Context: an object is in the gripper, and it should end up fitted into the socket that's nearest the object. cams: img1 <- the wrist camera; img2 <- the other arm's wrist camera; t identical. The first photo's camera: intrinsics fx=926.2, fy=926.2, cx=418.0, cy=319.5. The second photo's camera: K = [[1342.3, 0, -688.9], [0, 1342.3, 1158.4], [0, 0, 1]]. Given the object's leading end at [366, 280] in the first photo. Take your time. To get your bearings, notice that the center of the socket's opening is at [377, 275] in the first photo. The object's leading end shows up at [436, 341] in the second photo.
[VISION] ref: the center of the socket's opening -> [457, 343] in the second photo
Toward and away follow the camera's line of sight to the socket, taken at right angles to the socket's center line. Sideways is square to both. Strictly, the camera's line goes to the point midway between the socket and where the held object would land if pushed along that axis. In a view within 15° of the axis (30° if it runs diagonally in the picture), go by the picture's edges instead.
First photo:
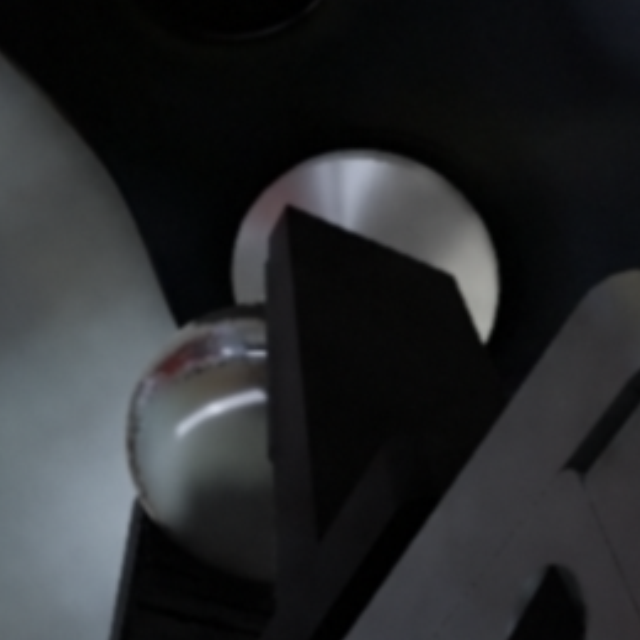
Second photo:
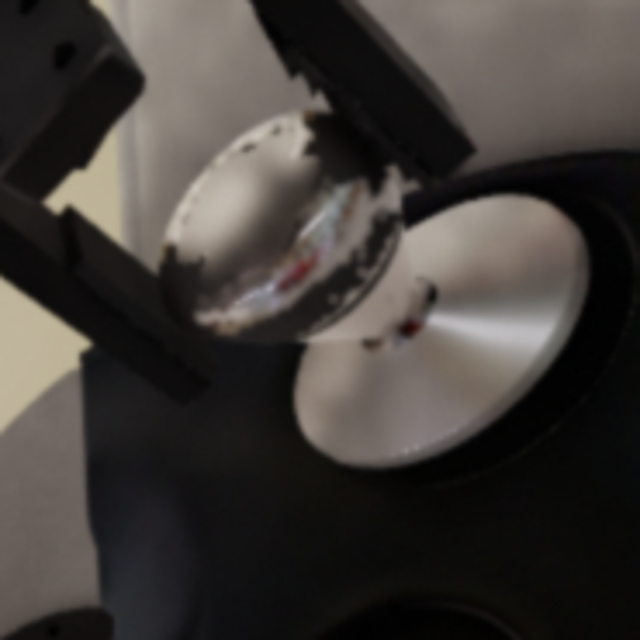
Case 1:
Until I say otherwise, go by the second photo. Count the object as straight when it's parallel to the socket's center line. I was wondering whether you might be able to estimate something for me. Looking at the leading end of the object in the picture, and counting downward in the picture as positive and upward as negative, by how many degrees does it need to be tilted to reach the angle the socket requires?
-9.1°

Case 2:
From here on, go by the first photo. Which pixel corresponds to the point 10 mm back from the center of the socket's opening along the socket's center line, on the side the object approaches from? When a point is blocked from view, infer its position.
[365, 282]

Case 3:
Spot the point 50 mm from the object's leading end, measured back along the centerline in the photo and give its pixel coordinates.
[311, 376]

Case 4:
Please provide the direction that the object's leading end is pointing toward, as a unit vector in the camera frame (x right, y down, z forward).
[0.14, -0.37, 0.92]

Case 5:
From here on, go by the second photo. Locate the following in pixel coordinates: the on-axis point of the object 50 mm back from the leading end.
[324, 267]

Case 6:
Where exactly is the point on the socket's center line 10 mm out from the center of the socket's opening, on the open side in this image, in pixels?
[436, 338]

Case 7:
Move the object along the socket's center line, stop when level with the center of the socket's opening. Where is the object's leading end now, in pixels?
[456, 345]

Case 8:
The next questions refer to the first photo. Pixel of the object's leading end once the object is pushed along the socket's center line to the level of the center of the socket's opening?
[378, 273]
